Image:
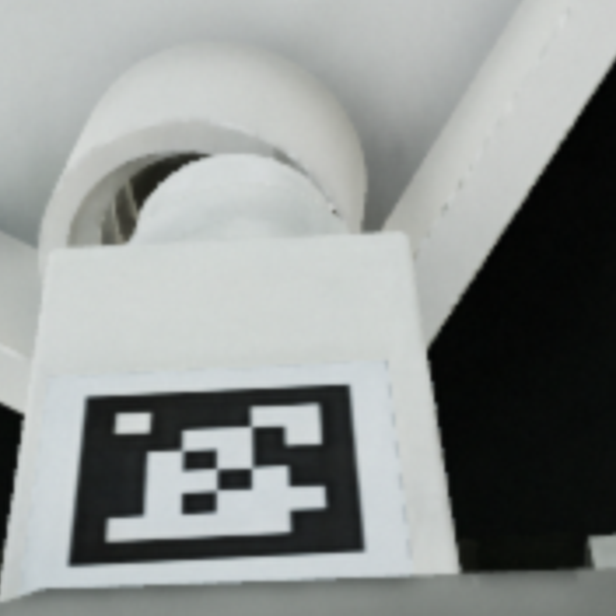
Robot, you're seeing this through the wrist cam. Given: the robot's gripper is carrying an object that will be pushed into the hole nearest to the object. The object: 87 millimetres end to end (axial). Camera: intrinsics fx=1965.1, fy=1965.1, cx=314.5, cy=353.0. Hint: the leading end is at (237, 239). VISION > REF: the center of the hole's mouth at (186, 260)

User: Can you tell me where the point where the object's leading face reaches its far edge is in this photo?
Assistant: (211, 322)

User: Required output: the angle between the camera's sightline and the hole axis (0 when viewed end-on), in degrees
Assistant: 26°

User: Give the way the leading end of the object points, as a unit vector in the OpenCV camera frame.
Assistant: [-0.04, -0.55, 0.83]

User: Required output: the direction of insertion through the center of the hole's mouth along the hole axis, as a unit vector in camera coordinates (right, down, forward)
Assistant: [0.07, -0.46, 0.88]

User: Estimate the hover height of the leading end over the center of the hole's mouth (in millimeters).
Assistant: 4 mm

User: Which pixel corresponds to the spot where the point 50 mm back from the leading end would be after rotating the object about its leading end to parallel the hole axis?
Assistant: (165, 509)

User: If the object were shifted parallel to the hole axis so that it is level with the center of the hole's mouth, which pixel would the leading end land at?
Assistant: (241, 221)

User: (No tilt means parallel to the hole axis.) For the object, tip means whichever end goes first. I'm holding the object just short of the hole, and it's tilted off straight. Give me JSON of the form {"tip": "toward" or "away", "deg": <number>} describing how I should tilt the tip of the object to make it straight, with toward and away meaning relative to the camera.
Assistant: {"tip": "away", "deg": 4}

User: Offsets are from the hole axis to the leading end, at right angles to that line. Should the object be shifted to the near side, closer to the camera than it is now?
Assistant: No

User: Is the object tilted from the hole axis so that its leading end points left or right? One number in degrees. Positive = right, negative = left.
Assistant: -8

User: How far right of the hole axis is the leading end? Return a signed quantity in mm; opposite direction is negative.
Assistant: 4

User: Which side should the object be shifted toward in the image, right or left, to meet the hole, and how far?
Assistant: Left, 4 mm
